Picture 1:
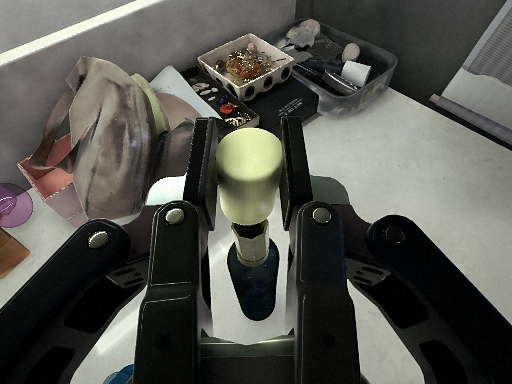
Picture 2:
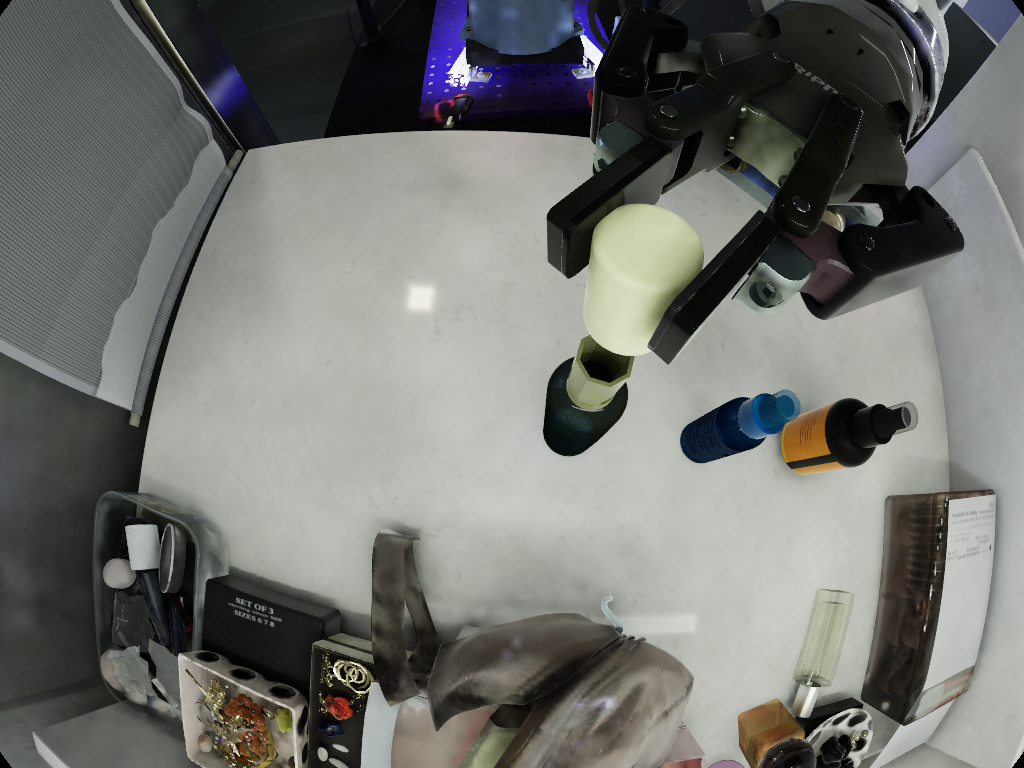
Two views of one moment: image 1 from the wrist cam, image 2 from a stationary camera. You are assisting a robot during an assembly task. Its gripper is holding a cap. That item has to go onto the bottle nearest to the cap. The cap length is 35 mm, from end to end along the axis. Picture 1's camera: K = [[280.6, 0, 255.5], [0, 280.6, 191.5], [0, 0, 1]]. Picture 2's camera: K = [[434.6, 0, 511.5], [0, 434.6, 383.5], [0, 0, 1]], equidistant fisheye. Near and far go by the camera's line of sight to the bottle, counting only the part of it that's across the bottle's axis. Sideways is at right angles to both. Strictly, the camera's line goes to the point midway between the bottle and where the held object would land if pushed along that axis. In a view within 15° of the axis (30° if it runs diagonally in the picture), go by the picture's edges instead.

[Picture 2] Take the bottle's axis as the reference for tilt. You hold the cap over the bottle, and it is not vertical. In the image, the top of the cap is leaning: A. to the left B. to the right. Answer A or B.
A
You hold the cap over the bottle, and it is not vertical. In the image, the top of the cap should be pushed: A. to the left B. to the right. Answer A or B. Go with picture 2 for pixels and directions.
B
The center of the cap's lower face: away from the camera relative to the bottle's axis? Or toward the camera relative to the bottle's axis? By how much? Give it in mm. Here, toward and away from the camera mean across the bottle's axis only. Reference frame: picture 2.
away, 2.7 mm
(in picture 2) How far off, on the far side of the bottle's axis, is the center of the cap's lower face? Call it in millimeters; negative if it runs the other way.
2.7
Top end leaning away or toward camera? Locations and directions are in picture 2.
away
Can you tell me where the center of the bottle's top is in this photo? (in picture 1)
[249, 224]
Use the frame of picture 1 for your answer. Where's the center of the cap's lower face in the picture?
[248, 201]
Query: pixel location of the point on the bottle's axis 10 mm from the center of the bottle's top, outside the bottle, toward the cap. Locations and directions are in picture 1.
[248, 215]
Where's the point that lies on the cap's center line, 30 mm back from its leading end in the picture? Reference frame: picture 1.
[247, 161]
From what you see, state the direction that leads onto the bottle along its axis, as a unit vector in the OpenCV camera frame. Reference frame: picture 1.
[0.05, 0.55, 0.83]
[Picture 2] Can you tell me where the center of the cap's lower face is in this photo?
[626, 317]
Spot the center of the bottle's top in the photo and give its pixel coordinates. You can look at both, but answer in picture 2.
[605, 357]
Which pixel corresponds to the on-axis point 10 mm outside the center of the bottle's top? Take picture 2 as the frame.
[611, 347]
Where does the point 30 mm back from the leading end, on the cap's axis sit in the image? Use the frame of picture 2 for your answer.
[650, 255]
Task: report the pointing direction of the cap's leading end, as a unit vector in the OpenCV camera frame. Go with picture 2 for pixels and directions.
[0.05, 0.33, 0.94]
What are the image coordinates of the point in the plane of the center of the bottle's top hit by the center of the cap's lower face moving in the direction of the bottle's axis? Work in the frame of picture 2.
[608, 350]
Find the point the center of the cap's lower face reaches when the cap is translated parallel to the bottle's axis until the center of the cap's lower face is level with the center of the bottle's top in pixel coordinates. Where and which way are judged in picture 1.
[251, 228]
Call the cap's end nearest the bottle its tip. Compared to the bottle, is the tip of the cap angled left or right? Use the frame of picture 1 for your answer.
Left.
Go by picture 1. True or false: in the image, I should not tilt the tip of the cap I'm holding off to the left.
True
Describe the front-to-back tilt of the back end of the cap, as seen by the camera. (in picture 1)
Leaning toward the camera
